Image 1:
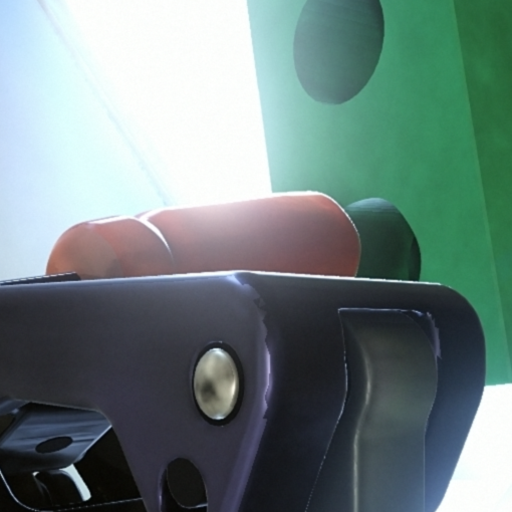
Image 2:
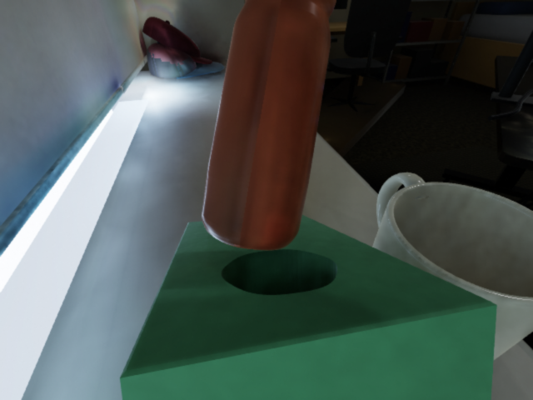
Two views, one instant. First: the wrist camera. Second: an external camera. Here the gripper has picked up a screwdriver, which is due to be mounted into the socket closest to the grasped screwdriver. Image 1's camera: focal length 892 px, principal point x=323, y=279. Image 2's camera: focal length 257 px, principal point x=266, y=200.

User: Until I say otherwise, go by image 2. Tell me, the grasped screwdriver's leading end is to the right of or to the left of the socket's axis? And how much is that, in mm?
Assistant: left, 9.6 mm
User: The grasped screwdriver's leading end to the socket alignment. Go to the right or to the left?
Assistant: right
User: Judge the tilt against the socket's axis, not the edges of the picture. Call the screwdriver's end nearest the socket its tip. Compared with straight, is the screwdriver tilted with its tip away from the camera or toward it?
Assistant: It's tilted with its tip away from the camera.
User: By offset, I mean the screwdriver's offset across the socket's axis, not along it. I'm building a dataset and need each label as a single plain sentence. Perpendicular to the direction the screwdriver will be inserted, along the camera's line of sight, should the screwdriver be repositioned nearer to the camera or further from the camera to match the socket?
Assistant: It should be repositioned nearer to the camera.
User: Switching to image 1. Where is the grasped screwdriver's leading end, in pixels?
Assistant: x=316, y=250
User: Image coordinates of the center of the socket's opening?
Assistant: x=368, y=265
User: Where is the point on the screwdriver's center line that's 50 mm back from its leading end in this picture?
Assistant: x=196, y=268
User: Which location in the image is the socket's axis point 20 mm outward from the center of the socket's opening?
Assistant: x=316, y=266
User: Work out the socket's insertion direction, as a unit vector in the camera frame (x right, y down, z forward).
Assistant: [0.72, -0.02, 0.69]
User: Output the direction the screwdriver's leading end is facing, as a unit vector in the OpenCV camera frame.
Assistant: [0.55, -0.11, 0.82]
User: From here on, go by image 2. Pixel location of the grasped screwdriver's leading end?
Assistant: x=249, y=233
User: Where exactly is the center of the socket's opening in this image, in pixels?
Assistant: x=279, y=267
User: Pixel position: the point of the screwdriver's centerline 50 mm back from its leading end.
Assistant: x=275, y=80
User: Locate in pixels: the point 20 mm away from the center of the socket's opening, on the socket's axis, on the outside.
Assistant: x=277, y=207
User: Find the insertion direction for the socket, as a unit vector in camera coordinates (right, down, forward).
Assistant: [0.05, 0.99, 0.12]
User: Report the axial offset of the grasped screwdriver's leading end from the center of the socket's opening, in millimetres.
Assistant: 10.7 mm
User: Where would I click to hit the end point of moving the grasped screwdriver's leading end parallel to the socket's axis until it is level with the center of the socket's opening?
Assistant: x=251, y=263
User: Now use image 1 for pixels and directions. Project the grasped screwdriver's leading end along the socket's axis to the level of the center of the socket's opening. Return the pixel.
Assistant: x=344, y=250
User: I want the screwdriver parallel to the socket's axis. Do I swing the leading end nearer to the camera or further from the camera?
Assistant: nearer
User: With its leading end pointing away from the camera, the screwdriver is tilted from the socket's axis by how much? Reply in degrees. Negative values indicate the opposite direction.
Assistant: 12
